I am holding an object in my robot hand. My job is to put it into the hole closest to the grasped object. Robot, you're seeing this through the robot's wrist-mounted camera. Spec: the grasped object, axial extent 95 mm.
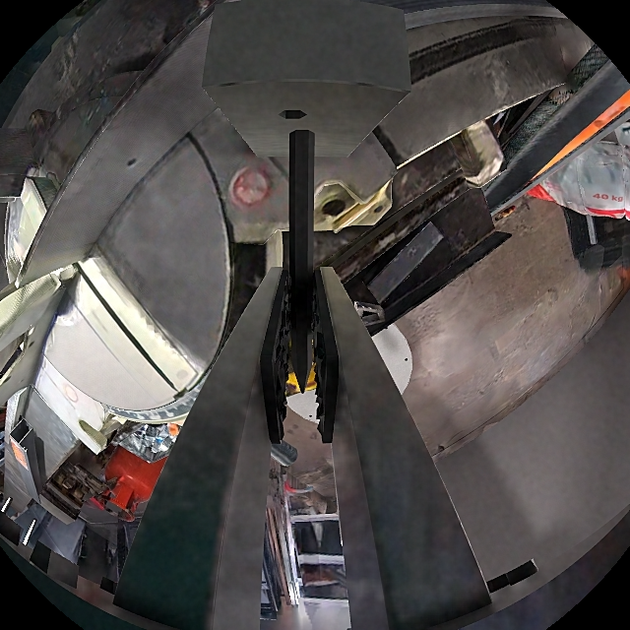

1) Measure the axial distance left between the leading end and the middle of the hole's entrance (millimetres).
10 mm
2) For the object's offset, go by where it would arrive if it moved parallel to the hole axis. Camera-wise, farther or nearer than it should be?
Nearer
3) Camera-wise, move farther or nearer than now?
Farther
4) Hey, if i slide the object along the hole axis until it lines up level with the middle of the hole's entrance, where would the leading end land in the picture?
(302, 105)
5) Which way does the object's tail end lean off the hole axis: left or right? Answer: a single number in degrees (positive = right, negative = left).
0.3
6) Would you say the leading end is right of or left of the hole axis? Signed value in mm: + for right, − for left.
3
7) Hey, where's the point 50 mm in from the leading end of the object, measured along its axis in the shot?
(301, 284)
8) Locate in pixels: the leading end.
(302, 132)
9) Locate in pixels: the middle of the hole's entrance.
(292, 114)
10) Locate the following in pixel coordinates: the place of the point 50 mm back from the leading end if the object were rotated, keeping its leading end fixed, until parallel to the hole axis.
(300, 285)
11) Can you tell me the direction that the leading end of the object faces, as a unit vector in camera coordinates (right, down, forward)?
[0.01, -0.92, -0.39]
